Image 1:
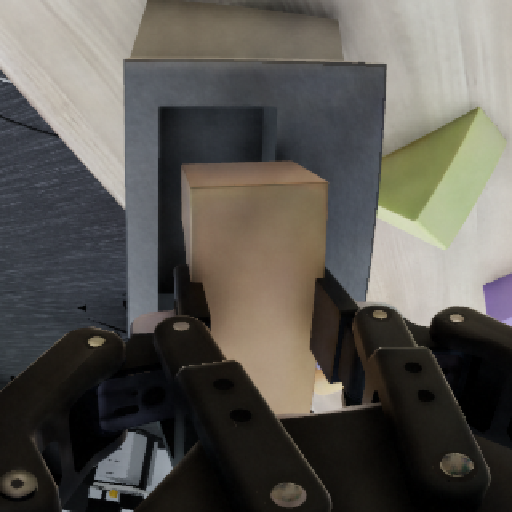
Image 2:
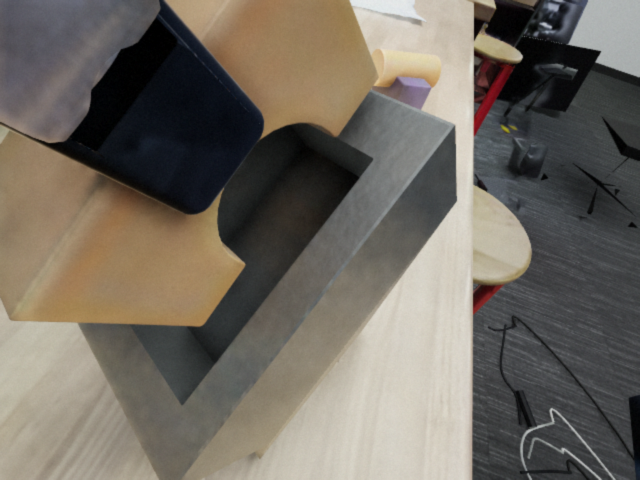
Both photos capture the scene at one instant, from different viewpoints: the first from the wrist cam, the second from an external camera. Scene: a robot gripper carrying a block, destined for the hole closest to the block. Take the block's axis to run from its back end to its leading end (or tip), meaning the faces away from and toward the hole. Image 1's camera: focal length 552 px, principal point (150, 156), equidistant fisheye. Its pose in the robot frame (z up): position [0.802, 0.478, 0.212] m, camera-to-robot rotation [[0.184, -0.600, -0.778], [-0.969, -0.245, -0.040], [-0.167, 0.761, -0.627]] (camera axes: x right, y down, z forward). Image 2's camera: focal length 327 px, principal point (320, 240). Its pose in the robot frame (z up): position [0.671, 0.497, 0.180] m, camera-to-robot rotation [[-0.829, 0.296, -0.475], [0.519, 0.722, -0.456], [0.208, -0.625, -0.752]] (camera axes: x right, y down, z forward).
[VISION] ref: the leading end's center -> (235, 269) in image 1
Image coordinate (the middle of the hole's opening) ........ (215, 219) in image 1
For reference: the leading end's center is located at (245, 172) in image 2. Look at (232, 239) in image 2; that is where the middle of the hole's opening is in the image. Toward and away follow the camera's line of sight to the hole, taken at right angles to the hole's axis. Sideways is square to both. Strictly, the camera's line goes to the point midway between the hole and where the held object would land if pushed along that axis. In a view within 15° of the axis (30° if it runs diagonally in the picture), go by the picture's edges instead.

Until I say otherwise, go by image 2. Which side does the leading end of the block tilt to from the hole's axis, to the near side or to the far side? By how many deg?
near side, 1°

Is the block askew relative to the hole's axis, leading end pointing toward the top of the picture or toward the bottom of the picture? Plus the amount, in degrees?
up, 2°

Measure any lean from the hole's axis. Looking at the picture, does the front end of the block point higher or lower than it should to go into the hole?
higher

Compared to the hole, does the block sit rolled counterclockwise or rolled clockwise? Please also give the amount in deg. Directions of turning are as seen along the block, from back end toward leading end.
counterclockwise, 1°

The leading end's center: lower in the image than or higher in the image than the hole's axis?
higher

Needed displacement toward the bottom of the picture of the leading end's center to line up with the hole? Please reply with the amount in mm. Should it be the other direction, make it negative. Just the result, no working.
17

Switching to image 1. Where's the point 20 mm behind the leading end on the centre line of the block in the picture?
(245, 291)

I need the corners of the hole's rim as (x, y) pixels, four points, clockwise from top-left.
(157, 105), (277, 106), (265, 318), (157, 320)

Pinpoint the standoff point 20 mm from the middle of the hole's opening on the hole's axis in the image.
(222, 239)

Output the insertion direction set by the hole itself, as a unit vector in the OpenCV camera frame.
[0.01, -0.19, 0.98]

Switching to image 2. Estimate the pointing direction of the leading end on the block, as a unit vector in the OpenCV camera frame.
[0.42, 0.26, 0.87]

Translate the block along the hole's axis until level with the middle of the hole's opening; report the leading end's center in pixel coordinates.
(254, 179)

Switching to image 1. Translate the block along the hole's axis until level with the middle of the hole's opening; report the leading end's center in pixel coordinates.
(234, 264)
